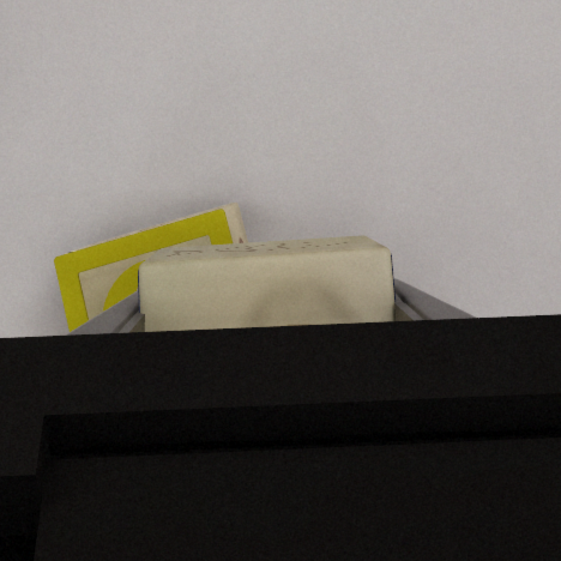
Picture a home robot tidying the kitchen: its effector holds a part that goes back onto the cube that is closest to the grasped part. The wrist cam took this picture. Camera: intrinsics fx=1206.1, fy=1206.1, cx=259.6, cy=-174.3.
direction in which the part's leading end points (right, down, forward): [0.00, 0.28, 0.96]
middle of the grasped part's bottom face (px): (269, 356)
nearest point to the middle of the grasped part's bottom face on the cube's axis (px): (124, 359)
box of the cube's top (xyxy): [51, 207, 272, 447]
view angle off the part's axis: 8°
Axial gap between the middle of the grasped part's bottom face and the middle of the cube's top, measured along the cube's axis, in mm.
Can't tell exactly from nearly end-on: roughly 29 to 51 mm. A side view would help.
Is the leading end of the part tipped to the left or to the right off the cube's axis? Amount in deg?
4° left
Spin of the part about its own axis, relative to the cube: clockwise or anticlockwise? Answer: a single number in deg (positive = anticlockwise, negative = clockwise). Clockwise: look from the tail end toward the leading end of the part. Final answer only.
-12
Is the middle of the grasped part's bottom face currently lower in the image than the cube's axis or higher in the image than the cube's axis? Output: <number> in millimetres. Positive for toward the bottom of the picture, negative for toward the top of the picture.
-0.6
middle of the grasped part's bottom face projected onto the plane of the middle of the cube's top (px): (281, 321)
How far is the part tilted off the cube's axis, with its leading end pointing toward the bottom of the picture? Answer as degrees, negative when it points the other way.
+1
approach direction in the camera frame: [0.06, 0.26, 0.96]
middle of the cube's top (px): (160, 324)
